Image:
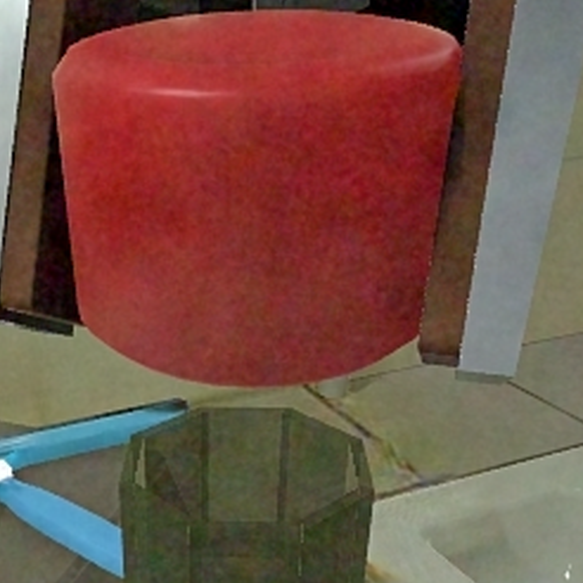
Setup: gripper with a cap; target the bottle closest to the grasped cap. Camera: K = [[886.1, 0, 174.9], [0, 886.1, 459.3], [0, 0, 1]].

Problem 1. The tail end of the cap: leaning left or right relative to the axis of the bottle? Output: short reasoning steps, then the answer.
Lower end at (254, 312)
20 mm back along its center line: (256, 75)
If it were straight, that would be at (264, 71)
The difference has a component of 7.8 px left
At about 12.8 px/mm, that's 7.8 / 12.8 = 0.6 mm
Its tail end leans asin(0.6 / 20) = 2° that way, so its lower end points right
Answer: Left
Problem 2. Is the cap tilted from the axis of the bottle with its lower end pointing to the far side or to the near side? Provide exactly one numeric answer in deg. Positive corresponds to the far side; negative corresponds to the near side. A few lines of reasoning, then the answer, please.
If it were straight, the cap would be seen about 70° from end-on
It's seen about 65° from end-on
Its tail end leans 70 - 65 = 5° to the near side, so its lower end points to the far side
Answer: 5
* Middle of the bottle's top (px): (245, 459)
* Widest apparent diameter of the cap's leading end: 342 px
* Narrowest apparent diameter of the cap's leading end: 147 px
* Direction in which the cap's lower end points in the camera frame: [0.04, 0.83, 0.56]
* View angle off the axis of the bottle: 61 degrees
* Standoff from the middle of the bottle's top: 15.7 mm
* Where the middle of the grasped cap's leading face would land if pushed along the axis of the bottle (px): (247, 463)
